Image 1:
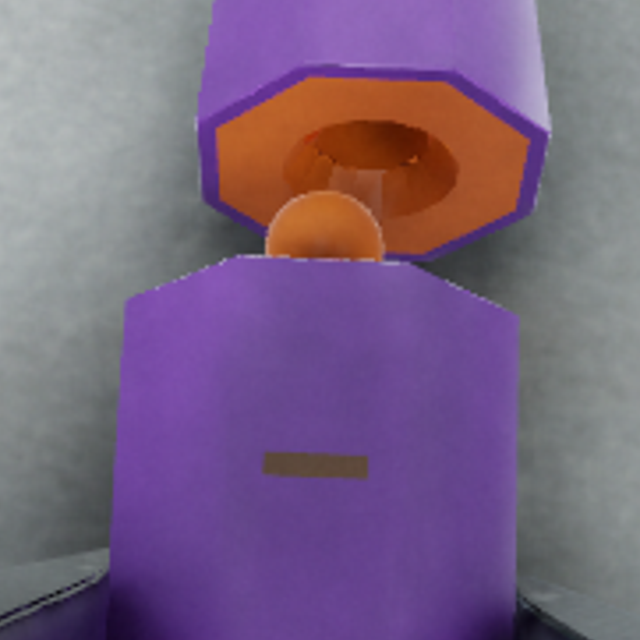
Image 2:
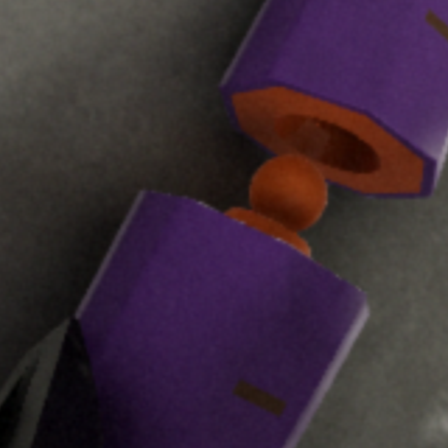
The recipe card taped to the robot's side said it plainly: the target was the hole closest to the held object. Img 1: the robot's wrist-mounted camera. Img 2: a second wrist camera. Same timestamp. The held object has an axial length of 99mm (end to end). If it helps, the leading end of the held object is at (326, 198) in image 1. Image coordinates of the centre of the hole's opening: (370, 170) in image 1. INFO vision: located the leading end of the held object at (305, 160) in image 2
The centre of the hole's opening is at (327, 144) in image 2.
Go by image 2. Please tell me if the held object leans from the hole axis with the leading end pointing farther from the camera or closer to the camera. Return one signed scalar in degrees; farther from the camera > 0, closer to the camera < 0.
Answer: -4

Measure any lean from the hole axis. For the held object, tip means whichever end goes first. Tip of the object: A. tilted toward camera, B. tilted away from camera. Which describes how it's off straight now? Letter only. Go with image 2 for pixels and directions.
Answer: A
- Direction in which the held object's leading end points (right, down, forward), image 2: [0.47, -0.81, 0.36]
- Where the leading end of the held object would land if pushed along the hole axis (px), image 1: (328, 152)
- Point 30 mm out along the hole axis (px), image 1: (366, 445)
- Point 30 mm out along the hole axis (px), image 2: (243, 326)
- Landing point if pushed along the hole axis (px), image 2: (320, 128)
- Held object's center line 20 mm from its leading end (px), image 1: (318, 390)
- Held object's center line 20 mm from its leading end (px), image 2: (240, 284)

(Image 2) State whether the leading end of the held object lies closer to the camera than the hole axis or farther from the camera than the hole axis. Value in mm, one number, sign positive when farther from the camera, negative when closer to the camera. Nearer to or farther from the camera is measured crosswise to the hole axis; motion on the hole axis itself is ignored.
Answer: -4.9

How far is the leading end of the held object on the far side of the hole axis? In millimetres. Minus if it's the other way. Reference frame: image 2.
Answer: -4.9
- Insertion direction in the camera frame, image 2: [0.43, -0.80, 0.42]

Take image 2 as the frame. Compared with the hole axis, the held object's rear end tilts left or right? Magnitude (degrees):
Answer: 3 degrees left

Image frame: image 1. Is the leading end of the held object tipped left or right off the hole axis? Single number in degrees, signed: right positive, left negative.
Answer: 0
